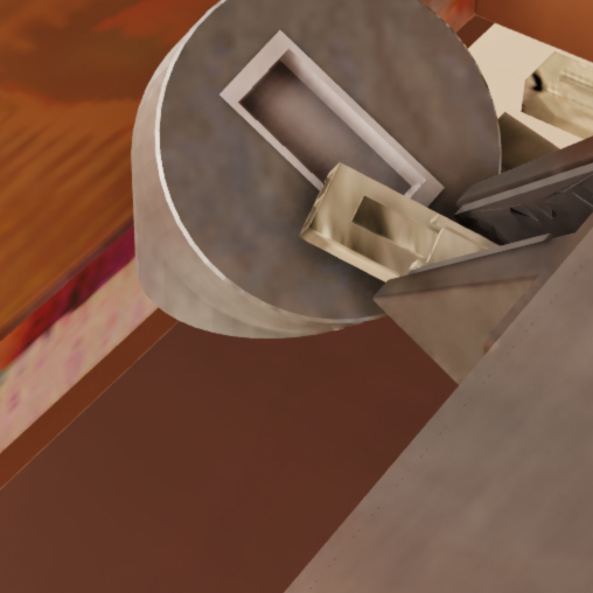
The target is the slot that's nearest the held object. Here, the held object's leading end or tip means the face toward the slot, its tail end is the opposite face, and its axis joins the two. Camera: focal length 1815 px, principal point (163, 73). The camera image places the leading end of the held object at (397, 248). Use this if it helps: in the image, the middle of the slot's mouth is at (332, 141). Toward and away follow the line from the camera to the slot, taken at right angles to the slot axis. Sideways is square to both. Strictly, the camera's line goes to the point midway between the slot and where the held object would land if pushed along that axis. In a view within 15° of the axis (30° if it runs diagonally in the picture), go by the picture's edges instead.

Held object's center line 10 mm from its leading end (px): (415, 235)
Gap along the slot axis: 6 mm
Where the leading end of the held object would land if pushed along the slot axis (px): (383, 253)
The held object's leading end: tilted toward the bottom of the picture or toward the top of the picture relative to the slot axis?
Down
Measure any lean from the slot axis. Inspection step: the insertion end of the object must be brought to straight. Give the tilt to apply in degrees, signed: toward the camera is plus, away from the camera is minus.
2°
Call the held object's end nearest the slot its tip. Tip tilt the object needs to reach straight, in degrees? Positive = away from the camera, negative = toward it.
-2°
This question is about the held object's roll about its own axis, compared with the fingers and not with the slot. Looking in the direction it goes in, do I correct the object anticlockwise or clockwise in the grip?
clockwise
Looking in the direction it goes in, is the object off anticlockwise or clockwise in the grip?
anticlockwise
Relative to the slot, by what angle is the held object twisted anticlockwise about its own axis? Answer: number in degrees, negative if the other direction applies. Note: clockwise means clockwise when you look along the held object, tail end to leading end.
+16
